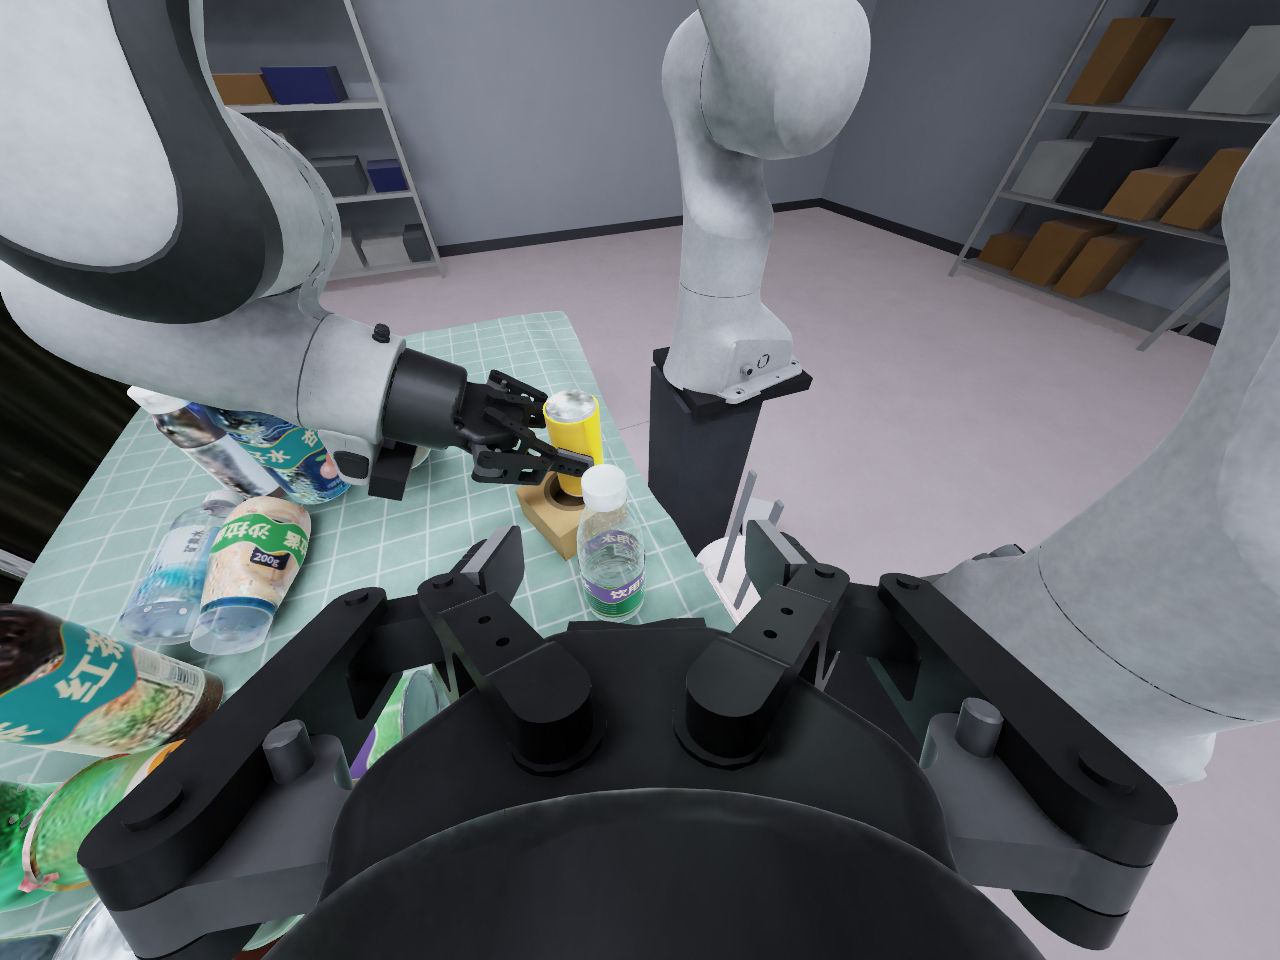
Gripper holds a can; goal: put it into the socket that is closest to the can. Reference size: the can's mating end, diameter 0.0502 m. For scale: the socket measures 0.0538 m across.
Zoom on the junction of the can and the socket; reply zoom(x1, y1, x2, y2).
zoom(450, 340, 630, 520)
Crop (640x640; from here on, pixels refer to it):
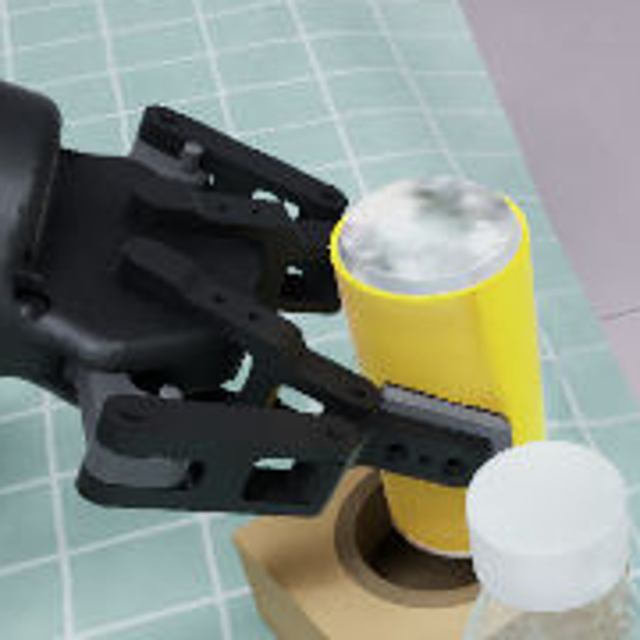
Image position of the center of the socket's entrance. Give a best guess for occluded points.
(443, 522)
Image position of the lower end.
(470, 496)
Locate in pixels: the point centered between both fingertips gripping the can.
(476, 382)
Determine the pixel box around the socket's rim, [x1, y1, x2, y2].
[354, 459, 531, 591]
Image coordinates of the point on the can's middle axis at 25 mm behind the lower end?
(461, 439)
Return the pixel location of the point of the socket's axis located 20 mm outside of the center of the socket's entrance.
(435, 477)
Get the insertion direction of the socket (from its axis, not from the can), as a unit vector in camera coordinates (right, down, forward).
[0.00, 0.67, 0.74]
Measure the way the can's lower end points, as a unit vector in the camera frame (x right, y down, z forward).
[0.00, 0.68, 0.73]
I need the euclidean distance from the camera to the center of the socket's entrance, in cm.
42.8 cm
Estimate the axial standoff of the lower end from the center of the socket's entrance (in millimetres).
2.9
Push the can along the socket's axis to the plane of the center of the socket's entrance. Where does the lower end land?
(471, 503)
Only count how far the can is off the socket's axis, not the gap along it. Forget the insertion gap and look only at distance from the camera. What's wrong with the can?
Too far from the camera.
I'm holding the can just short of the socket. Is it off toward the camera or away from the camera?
It's off away from the camera.
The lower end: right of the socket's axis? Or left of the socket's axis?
Right
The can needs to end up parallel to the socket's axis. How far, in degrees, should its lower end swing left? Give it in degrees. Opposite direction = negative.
0
